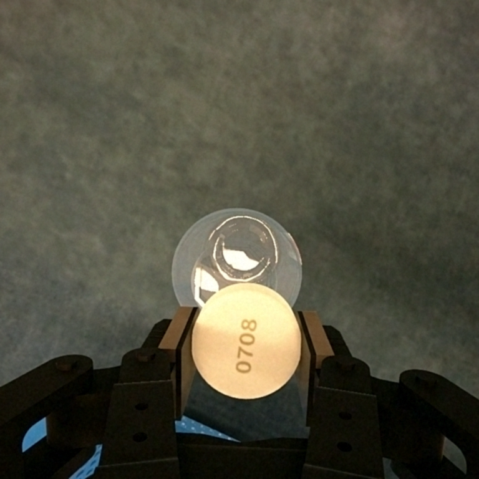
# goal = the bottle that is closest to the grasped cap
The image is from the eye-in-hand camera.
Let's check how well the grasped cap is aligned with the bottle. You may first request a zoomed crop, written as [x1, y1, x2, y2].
[110, 160, 380, 430]
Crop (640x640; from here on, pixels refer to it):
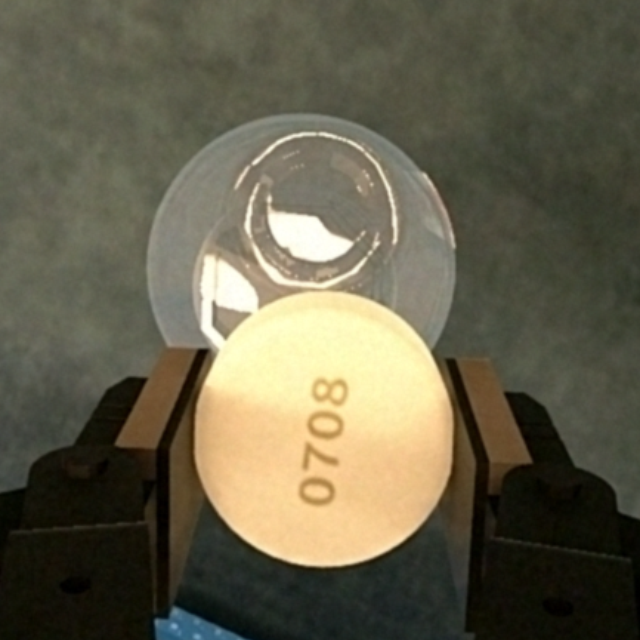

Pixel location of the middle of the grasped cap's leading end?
(324, 406)

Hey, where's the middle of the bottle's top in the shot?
(292, 296)

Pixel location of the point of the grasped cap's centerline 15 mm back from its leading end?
(323, 438)

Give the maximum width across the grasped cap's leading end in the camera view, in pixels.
237 px

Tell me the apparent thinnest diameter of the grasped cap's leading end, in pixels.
231 px

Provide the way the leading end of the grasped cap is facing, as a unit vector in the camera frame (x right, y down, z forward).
[0.03, -0.07, 1.00]

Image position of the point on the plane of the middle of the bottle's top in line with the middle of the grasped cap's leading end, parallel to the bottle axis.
(325, 393)

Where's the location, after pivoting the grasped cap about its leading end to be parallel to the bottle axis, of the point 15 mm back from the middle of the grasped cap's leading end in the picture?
(323, 436)

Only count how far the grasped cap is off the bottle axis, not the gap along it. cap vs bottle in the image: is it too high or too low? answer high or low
low

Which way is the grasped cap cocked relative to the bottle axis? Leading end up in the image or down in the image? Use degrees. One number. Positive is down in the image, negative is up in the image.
-1

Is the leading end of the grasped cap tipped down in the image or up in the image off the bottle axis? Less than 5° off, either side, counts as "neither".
neither
